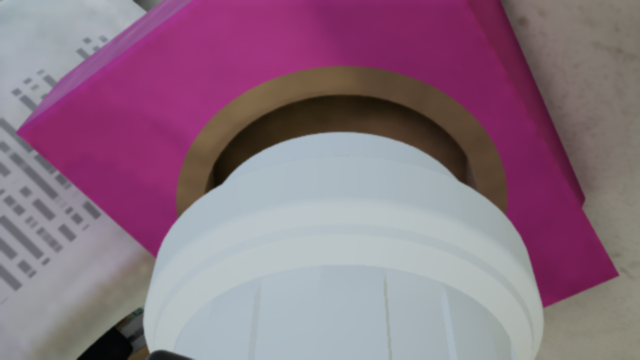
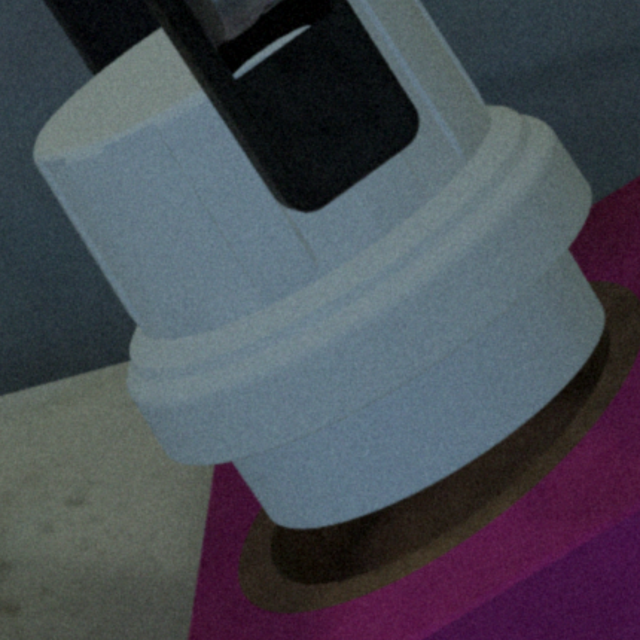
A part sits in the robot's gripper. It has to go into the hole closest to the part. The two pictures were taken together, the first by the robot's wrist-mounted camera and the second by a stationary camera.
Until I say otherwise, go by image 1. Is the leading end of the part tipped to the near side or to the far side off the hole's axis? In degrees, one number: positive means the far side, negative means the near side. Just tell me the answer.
-5
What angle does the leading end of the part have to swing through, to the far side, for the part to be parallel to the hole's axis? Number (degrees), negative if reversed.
5
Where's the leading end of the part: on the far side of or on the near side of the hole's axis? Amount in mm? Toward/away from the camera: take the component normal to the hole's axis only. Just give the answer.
3.0 mm to the far side
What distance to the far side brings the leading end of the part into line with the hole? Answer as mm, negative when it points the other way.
-3.0
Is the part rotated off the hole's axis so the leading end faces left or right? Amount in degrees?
1° right
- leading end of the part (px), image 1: x=340, y=239
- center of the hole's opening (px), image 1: x=341, y=218
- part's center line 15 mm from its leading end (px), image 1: x=341, y=293
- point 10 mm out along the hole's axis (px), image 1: x=342, y=248
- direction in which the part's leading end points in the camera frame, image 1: [0.02, -0.64, 0.77]
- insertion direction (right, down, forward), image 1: [0.00, -0.56, 0.83]
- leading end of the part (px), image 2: x=434, y=410
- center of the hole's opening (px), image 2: x=438, y=442
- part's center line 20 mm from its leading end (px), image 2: x=364, y=299
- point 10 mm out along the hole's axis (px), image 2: x=399, y=391
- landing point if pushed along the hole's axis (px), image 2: x=448, y=428
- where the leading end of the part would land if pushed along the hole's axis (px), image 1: x=340, y=229
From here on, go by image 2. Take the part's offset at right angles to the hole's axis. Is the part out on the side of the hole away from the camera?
Yes
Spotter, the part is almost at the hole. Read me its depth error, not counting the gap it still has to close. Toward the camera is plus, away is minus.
-1.7 mm
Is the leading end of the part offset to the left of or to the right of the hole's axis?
right
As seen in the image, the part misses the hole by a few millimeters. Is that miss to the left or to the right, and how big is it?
To the right, 2.5 mm
